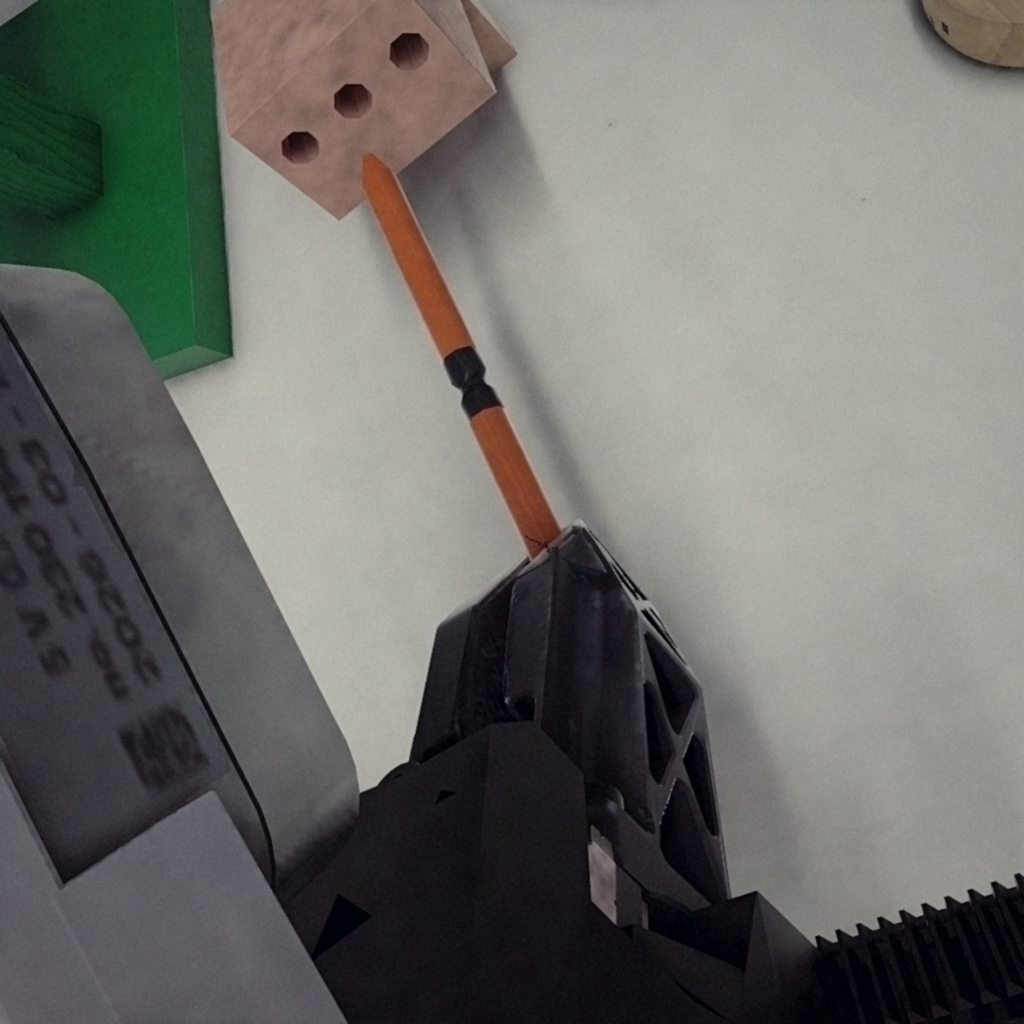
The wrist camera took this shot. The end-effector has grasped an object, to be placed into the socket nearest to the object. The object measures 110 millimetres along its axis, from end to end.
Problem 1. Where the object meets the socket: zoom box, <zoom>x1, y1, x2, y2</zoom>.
<zoom>260, 30, 490, 260</zoom>
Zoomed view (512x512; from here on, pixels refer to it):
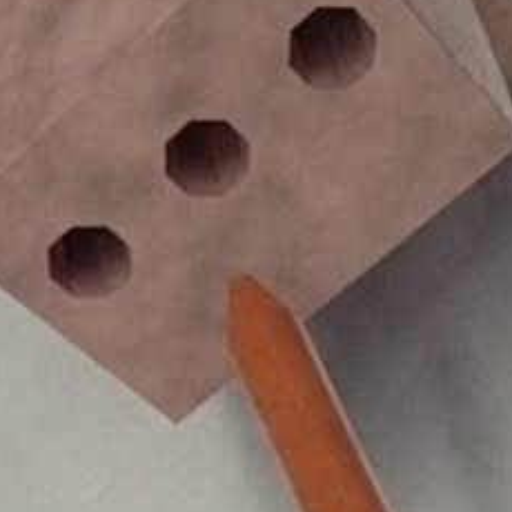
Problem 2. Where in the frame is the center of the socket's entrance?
(207, 158)
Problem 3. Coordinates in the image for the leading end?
(240, 285)
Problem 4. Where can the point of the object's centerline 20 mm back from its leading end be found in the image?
(320, 459)
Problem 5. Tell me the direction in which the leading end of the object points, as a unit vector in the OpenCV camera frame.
[-0.39, -0.87, 0.31]
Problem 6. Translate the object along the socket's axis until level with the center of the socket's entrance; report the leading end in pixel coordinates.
(207, 156)
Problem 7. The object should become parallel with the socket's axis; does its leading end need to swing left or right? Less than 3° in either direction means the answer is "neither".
Right
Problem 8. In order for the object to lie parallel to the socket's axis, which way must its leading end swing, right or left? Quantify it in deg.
Right, 8°
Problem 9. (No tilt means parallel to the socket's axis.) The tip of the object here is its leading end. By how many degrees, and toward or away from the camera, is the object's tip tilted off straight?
11 degrees, toward the camera.
